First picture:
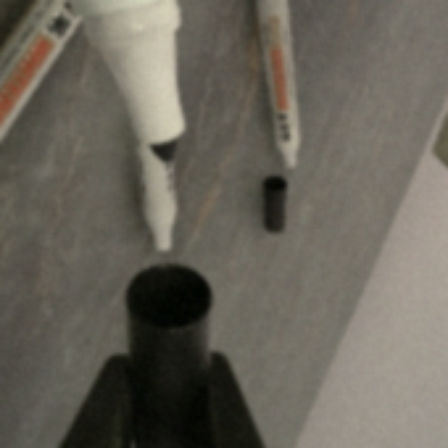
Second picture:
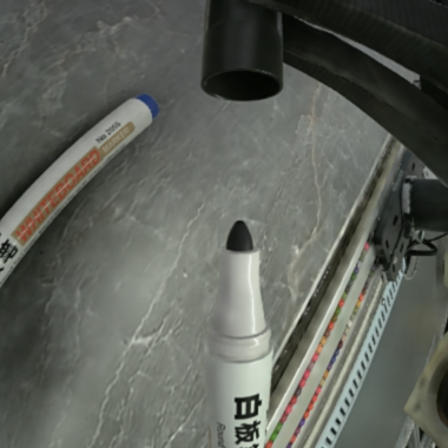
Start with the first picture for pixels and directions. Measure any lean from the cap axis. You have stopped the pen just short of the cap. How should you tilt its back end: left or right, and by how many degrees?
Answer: Right, 12.4°
